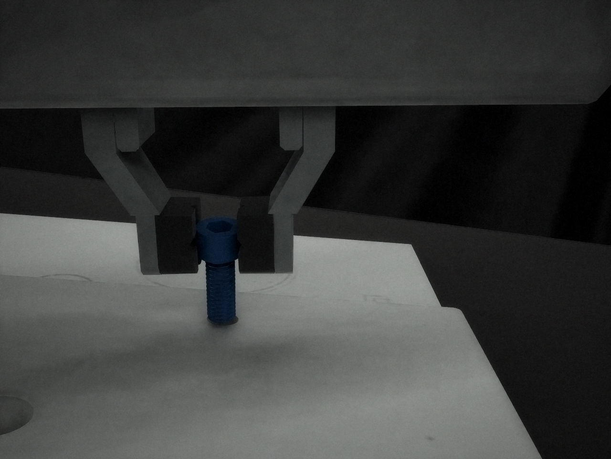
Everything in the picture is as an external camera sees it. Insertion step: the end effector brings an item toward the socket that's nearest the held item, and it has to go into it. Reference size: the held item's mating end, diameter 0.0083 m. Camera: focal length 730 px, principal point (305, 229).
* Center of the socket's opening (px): (222, 318)
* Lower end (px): (221, 315)
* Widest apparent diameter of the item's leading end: 29 px
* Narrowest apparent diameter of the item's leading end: 15 px
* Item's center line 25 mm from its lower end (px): (219, 237)
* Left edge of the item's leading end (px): (206, 315)
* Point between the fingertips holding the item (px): (220, 270)
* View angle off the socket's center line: 66°
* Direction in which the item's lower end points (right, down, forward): [-0.02, 0.90, 0.44]
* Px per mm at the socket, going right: 3.4
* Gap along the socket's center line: 2.4 mm
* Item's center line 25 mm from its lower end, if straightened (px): (225, 232)
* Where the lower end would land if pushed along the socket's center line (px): (221, 322)
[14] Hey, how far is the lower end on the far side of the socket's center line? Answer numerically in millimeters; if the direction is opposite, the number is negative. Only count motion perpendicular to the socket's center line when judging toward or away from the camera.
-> -3.1
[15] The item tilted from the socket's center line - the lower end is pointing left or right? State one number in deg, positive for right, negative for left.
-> 4
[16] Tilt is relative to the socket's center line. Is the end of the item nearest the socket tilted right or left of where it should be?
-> right
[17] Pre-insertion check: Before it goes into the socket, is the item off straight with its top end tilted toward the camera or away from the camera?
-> Its top end is tilted 9° toward the camera.
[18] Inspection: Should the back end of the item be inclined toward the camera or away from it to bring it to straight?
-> The back end should be inclined 9° away from the camera.
